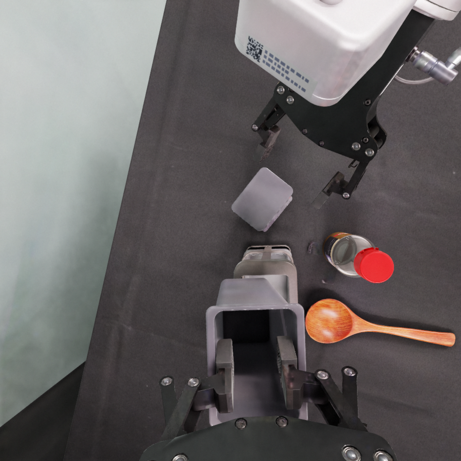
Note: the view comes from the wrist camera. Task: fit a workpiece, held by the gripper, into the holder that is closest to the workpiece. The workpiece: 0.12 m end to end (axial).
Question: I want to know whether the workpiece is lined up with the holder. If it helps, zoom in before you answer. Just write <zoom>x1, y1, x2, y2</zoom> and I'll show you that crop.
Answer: <zoom>150, 240, 360, 450</zoom>
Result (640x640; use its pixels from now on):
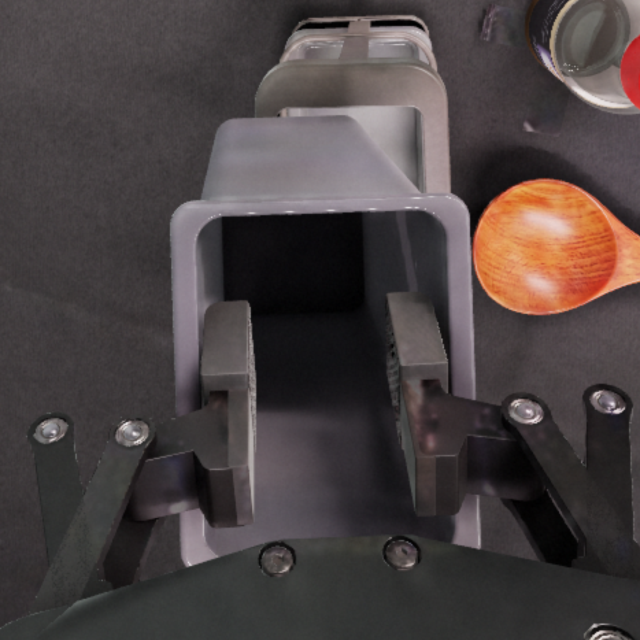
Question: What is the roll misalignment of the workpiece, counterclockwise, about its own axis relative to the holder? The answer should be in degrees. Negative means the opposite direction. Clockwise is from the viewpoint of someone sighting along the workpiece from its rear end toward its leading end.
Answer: 0
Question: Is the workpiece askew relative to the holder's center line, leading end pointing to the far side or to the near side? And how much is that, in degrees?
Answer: 5 degrees to the far side
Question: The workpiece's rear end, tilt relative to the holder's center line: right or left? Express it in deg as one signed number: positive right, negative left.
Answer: 7
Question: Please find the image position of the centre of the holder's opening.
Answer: [352, 205]
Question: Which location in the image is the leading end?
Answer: [291, 215]
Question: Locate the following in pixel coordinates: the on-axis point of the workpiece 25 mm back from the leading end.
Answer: [296, 238]
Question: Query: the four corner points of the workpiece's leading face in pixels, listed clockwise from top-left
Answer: [214, 118], [361, 113], [368, 313], [221, 317]
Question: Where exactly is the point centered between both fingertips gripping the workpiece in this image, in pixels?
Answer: [319, 345]
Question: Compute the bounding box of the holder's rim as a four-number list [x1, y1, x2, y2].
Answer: [274, 105, 430, 304]
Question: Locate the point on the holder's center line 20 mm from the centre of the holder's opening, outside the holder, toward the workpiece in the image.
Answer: [350, 225]
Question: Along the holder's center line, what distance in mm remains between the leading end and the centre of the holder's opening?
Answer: 20.1 mm
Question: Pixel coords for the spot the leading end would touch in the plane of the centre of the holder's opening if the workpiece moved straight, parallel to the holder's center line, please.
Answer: [297, 197]
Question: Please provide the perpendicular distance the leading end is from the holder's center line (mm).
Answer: 17.2
